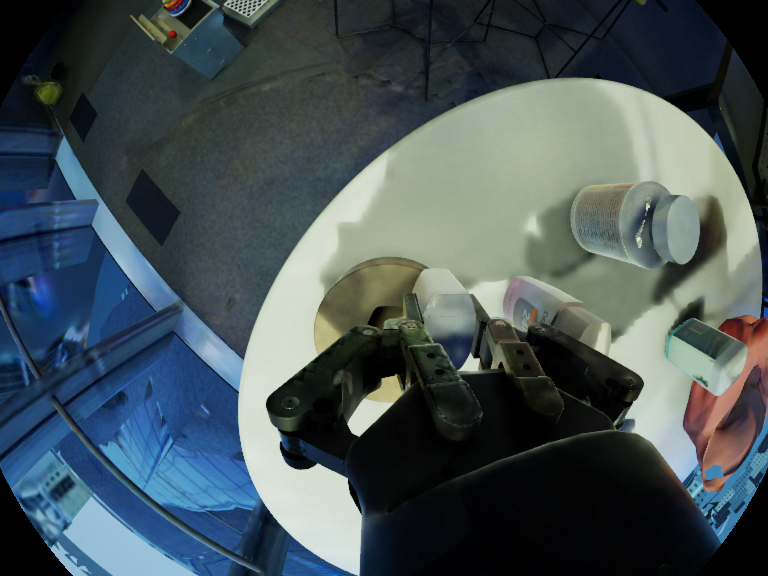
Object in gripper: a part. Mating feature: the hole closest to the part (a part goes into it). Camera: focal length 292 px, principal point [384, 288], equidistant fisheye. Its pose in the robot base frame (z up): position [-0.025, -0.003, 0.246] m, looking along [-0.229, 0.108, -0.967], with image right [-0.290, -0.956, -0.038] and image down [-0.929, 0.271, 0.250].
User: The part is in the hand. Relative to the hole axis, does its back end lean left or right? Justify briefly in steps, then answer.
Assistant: Leading end at [433, 303]
30 mm back along its center line: [443, 325]
If it were straight, that would be at [440, 320]
The difference has a component of 2.2 px right
At about 1.88 px/mm, that's 2.2 / 1.88 = 1.2 mm
Its back end leans asin(1.2 / 30) = 2° that way, so its leading end points left
Answer: right

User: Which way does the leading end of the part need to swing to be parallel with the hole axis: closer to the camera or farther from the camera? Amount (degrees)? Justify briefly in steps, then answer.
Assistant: Leading end at [433, 303]
30 mm back along its center line: [443, 325]
If it were straight, that would be at [440, 320]
The difference has a component of 6.0 px farther from the camera
At about 1.75 px/mm, that's 6.0 / 1.75 = 3.4 mm
Its back end leans asin(3.4 / 30) = 7° that way, so its leading end points closer to the camera
Answer: farther, 7 degrees

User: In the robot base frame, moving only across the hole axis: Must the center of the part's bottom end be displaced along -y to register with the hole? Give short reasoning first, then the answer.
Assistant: Move right ≈ -31.2 mm, along [-0.14, -0.99, 0.00]
Move farther from the camera ≈ 23.5 mm, along [-0.99, 0.14, 0.00]
y: -31.2 × -0.99 + 23.5 × 0.14 = 34.2 mm
Answer: no

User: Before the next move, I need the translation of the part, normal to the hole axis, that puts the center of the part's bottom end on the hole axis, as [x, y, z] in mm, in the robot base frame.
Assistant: [-19.0, 34.2, 0.0]

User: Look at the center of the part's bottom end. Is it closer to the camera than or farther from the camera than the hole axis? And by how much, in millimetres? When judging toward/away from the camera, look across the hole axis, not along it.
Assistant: closer, 23.5 mm

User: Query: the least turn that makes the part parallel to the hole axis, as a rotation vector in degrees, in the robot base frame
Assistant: [-1, 7, 0]

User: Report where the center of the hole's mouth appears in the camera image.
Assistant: [389, 340]

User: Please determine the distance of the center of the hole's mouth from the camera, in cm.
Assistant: 19.6 cm

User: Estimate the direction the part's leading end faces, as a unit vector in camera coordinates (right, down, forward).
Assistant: [-0.02, -0.35, 0.94]

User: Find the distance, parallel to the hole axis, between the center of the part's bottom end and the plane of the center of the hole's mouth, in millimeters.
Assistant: 5.0 mm

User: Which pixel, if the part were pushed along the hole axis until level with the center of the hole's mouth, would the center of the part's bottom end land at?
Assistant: [432, 300]
